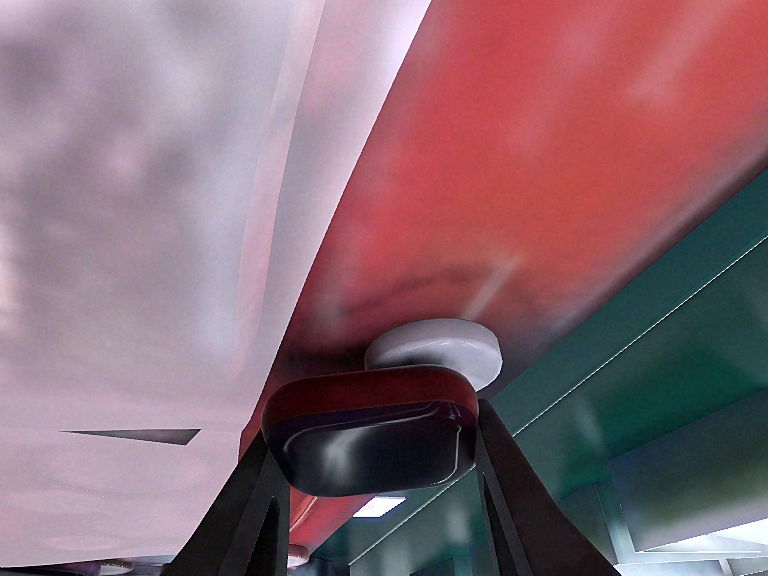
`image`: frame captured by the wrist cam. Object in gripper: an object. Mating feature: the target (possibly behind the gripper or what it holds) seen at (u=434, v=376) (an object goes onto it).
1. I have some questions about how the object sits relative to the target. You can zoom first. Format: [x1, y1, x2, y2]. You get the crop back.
[130, 100, 600, 570]
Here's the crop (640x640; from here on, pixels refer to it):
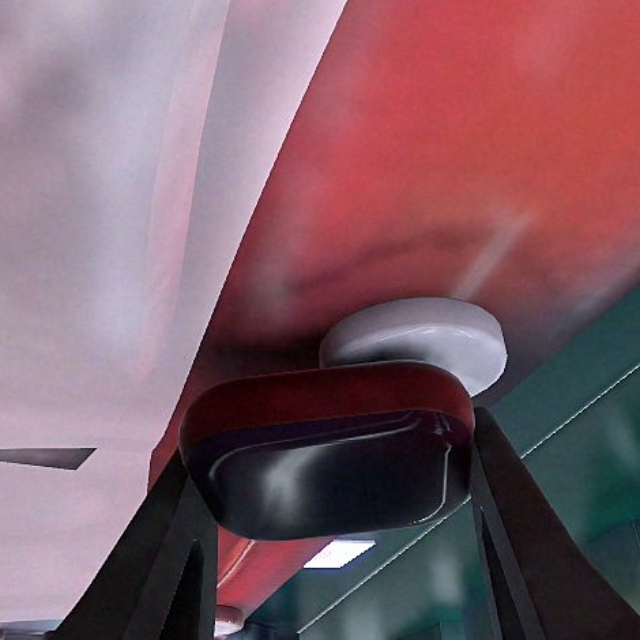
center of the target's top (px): [414, 376]
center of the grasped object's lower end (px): [331, 423]
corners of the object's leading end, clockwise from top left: [182, 375], [454, 345], [451, 461], [234, 485]
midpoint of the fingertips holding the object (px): [335, 444]
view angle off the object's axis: 60°
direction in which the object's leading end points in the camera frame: [-0.07, -0.73, 0.69]
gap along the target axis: 3.9 mm
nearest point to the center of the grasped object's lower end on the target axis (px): [417, 399]
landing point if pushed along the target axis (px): [330, 401]
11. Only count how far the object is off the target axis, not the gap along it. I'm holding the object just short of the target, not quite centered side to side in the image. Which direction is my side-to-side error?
Leftward.
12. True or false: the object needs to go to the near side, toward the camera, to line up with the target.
True
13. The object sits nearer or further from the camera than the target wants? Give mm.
Further, 6.2 mm.
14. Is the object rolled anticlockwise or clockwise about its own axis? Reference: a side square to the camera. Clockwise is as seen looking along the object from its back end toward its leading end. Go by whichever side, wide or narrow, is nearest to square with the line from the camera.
anticlockwise
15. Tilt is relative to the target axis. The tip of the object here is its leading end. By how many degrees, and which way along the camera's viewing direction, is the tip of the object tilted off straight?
7° away from the camera
